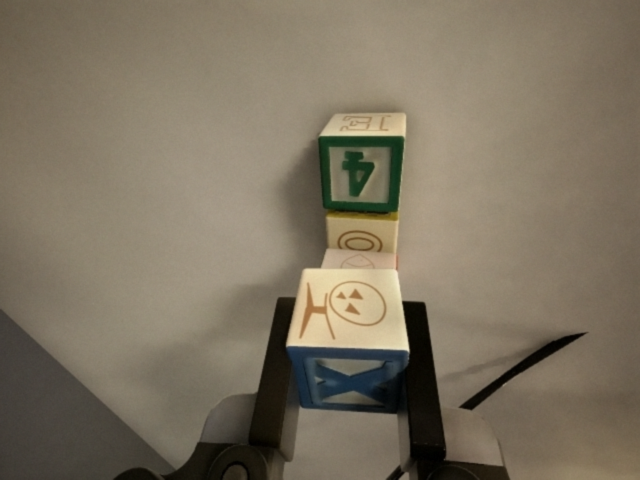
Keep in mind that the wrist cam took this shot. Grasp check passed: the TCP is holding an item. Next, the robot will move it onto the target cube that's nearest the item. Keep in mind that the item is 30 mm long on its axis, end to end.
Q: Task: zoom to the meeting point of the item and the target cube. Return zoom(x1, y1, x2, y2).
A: zoom(220, 190, 510, 480)
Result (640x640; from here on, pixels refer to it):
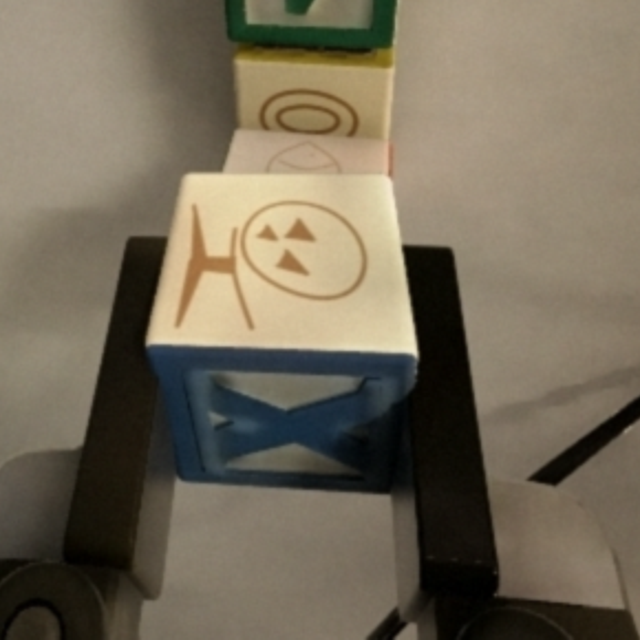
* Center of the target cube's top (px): [310, 97]
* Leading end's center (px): [288, 242]
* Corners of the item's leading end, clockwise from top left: [181, 169], [392, 169], [383, 308], [202, 303]
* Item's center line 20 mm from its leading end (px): [283, 354]
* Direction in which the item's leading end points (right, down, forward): [0.11, -0.57, 0.81]
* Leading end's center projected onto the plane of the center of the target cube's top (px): [311, 117]
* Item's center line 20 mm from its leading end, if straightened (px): [267, 353]

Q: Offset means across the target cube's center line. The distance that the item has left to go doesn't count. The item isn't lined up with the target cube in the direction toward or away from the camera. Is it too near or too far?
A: Too far

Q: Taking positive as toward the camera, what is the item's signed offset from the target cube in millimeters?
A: -5 mm

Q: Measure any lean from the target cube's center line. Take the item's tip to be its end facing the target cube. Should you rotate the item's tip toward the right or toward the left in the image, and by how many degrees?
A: Toward the right, 6.1°

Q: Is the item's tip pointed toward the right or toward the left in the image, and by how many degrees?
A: Toward the left, 6.1°

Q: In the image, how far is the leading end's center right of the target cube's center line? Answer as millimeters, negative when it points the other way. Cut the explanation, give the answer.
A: 1

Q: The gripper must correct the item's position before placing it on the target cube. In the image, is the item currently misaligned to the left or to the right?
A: To the right

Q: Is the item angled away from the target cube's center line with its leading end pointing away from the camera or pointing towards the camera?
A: Away

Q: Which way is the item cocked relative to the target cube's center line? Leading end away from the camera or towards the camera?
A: Away

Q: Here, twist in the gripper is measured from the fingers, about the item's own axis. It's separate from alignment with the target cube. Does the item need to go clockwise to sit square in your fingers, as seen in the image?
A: Yes
